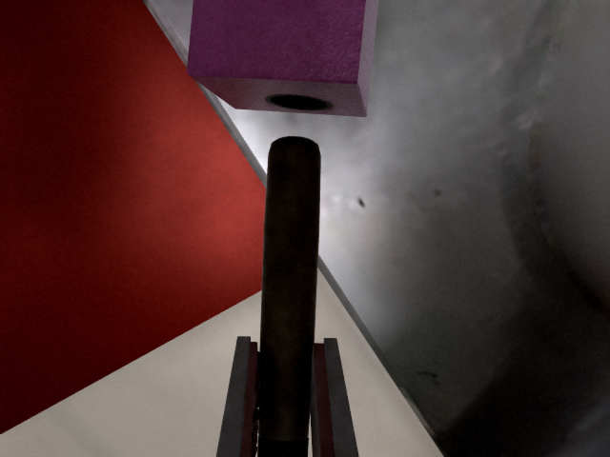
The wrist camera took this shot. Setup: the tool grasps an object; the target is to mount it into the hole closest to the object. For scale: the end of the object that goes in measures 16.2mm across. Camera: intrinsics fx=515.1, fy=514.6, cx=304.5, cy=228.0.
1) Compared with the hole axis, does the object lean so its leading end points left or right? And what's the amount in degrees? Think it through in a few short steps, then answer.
Leading end at [295, 142]
50 mm back along its center line: [288, 309]
If it were straight, that would be at [278, 306]
The difference has a component of 9.5 px right
At about 3.38 px/mm, that's 9.5 / 3.38 = 2.8 mm
Its rear end leans asin(2.8 / 50) = 3° that way, so its leading end points left
Answer: Left, 3°

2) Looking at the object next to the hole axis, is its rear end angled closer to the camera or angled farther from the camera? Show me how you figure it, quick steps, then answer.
If it were straight, the object would be seen about 82° from end-on
It's seen about 71° from end-on
Its rear end leans 82 - 71 = 11° closer to the camera, so its leading end points farther from the camera
Answer: Closer
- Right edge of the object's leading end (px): [319, 144]
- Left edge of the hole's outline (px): [270, 99]
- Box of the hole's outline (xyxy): [270, 95, 327, 109]
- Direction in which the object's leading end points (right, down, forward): [0.03, -0.98, 0.17]
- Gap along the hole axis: 11.4 mm
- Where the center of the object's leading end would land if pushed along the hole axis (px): [298, 105]
